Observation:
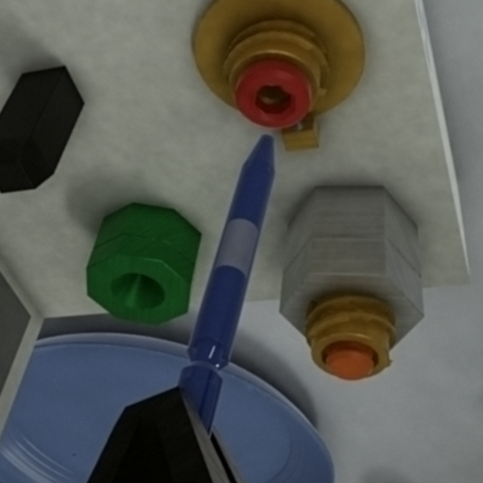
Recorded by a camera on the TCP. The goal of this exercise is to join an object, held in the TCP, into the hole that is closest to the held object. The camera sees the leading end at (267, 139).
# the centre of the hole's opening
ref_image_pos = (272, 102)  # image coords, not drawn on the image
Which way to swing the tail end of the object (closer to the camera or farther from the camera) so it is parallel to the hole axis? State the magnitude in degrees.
Closer, 1.1 deg
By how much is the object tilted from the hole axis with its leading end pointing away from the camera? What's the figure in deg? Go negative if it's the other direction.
-1.1
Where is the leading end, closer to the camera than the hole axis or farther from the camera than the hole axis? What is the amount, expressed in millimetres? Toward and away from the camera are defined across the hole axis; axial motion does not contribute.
Farther, 4.2 mm
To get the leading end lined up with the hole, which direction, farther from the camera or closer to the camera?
Closer
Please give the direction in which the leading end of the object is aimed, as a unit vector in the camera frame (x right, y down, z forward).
[0.22, -0.60, 0.77]
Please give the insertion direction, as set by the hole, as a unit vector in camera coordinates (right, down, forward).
[0.14, -0.60, 0.79]
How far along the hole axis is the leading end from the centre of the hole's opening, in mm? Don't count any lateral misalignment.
8.3 mm
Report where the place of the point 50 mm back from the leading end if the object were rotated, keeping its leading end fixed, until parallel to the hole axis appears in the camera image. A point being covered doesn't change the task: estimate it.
(241, 321)
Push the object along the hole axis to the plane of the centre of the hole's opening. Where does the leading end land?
(270, 116)
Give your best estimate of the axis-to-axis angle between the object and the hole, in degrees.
5.1 deg
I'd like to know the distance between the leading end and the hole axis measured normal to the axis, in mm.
4.2 mm
